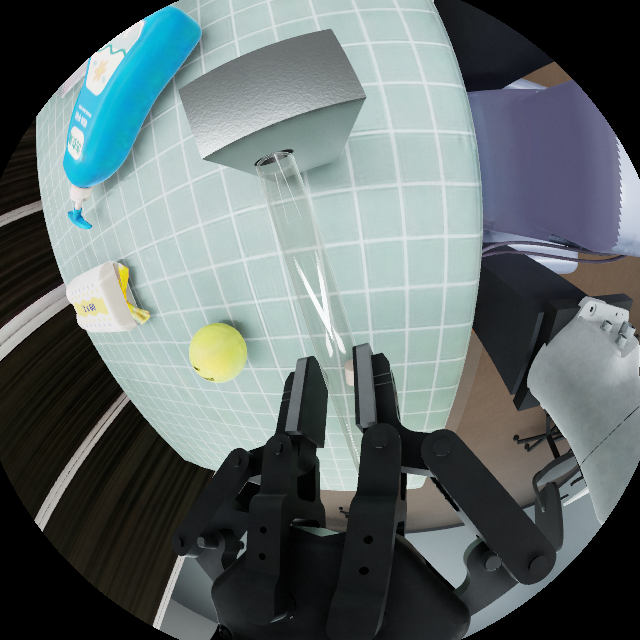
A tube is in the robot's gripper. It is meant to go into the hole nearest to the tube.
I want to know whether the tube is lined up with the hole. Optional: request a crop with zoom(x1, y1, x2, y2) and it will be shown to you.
zoom(200, 80, 410, 290)
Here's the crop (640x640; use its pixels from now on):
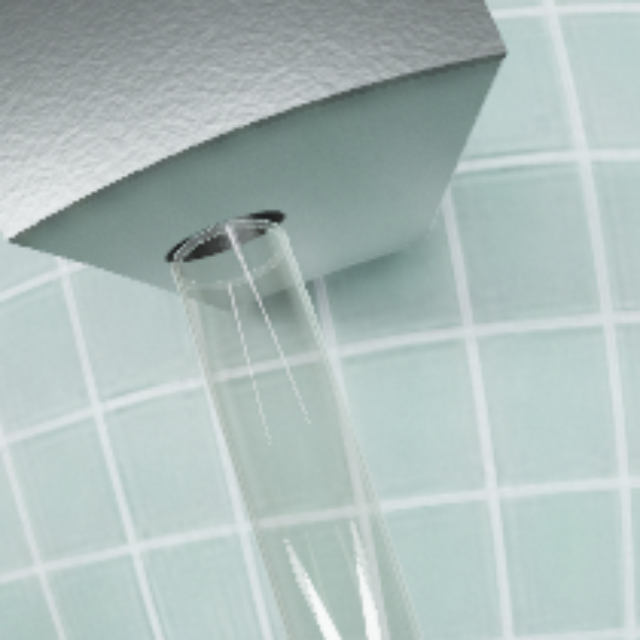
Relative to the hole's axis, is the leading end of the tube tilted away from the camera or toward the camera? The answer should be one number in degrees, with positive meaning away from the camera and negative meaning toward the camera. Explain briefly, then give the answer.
If it were straight, the tube would be seen about 78° from end-on
It's seen about 58° from end-on
Its tail end leans 78 - 58 = 20° toward the camera, so its leading end points away from the camera
=> 20
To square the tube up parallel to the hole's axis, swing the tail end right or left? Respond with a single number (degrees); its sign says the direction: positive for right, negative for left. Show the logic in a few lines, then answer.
Leading end at [229, 253]
50 mm back along its center line: [321, 533]
If it were straight, that would be at [334, 527]
The difference has a component of 12.6 px left
At about 6.34 px/mm, that's 12.6 / 6.34 = 2.0 mm
Its tail end leans asin(2.0 / 50) = 2° that way, so its leading end points right
=> 2
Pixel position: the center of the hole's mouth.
[225, 237]
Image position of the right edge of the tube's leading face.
[287, 234]
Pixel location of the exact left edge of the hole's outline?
[166, 260]
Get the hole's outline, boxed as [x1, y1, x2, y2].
[165, 211, 285, 263]
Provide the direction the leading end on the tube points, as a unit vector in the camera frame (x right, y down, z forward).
[-0.31, -0.94, -0.12]
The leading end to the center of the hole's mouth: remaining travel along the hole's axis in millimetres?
3.3 mm
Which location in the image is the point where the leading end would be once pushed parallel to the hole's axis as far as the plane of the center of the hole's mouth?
[222, 236]
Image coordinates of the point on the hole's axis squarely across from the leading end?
[232, 254]
